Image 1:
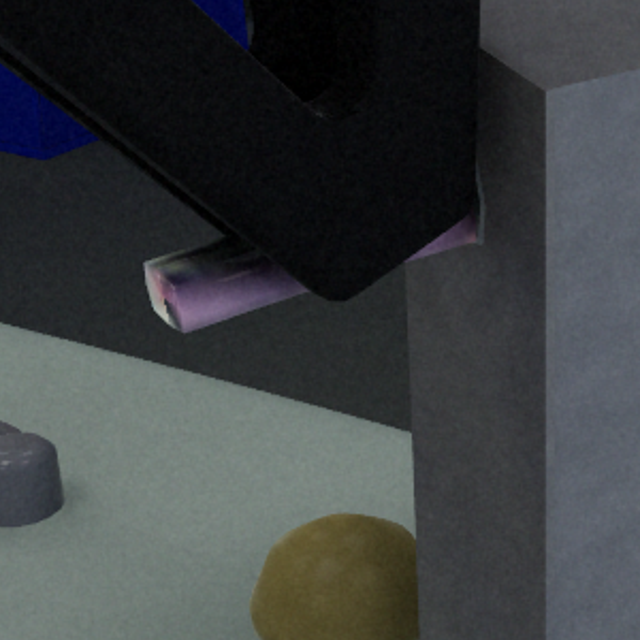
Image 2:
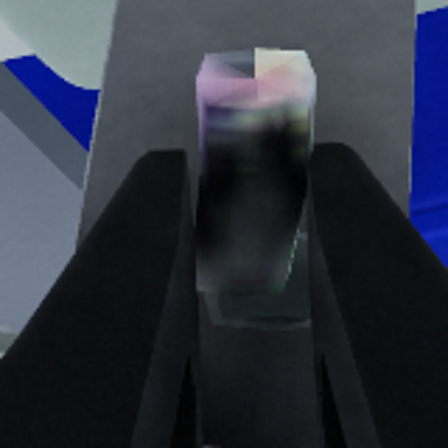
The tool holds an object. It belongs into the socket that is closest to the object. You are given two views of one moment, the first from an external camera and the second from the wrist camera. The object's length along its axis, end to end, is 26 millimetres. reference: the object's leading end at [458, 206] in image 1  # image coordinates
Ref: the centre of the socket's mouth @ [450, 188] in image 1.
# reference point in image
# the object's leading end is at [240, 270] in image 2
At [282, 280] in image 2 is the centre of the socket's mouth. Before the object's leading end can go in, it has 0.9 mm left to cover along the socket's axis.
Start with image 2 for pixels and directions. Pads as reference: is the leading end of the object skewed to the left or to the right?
left
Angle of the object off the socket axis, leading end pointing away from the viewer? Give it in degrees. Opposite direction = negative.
-3
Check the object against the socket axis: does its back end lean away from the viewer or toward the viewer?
away
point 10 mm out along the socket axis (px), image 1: [340, 214]
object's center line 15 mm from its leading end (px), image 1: [291, 258]
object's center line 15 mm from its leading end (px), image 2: [248, 168]
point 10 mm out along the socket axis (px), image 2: [291, 222]
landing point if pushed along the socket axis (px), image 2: [239, 275]
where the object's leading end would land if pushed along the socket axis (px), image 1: [468, 203]
